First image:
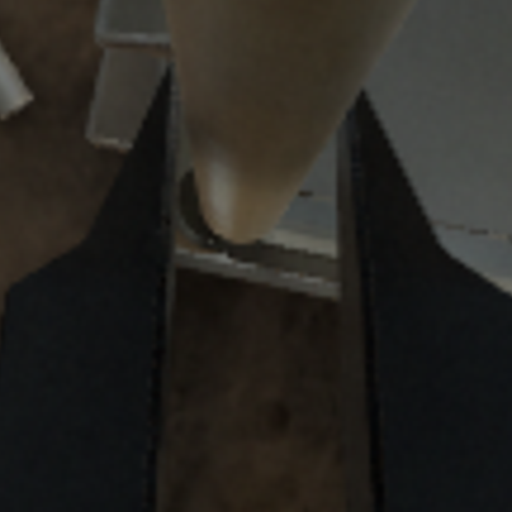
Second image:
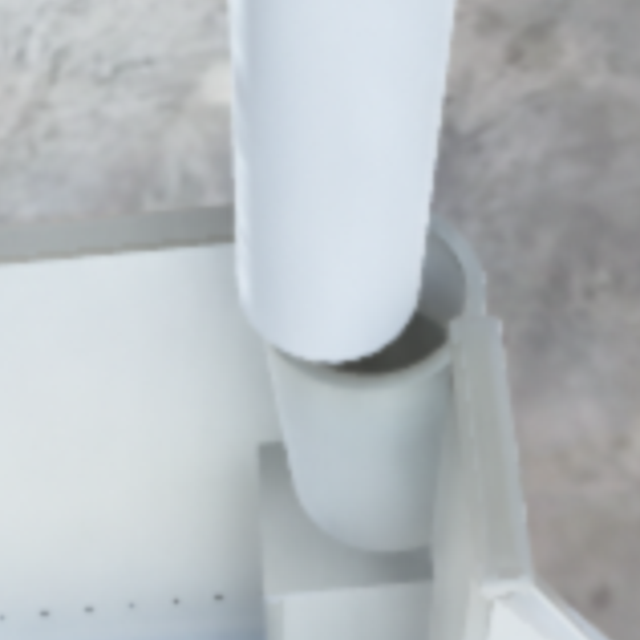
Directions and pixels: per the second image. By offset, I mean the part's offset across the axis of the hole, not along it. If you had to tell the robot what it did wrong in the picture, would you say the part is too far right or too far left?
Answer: I'd say it's too far left.

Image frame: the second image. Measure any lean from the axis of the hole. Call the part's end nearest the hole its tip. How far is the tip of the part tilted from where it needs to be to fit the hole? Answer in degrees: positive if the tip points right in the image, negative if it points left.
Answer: -6°

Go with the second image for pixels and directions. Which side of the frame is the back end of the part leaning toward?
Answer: Right
